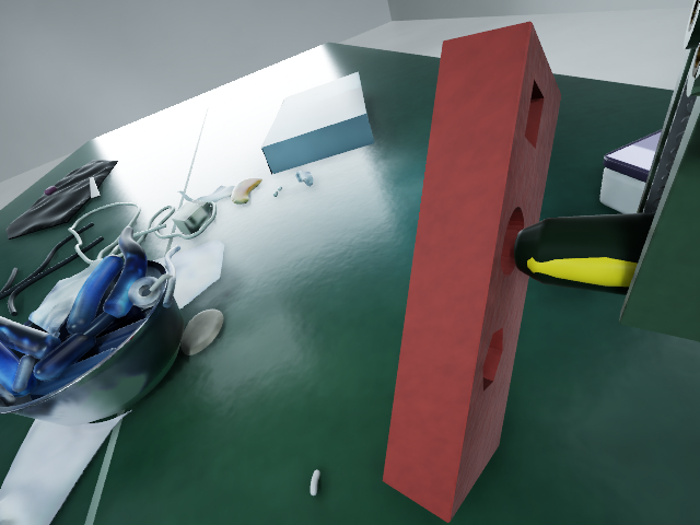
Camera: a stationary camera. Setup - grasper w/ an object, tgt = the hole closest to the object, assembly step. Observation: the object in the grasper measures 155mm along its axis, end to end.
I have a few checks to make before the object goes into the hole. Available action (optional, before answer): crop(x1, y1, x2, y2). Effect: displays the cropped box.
crop(450, 140, 660, 350)
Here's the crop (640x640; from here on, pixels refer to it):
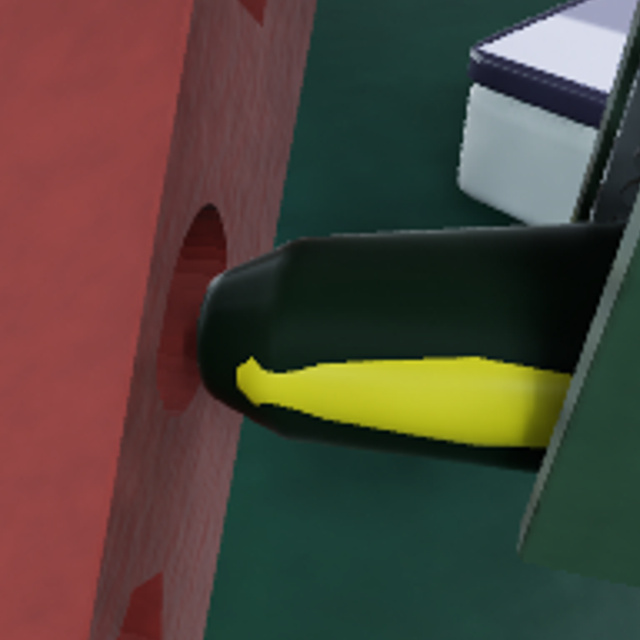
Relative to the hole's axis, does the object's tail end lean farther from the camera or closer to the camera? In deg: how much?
4 degrees closer
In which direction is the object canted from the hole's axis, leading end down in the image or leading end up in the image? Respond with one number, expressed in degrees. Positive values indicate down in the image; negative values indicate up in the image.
6
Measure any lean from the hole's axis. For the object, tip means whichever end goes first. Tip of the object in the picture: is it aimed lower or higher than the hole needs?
lower
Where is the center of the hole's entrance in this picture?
(194, 312)
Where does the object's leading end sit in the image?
(202, 335)
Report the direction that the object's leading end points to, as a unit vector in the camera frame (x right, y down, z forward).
[-0.75, -0.07, 0.66]
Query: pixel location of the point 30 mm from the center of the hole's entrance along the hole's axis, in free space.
(506, 350)
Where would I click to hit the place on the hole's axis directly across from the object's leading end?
(203, 313)
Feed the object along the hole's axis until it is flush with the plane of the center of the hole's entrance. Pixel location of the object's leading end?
(193, 333)
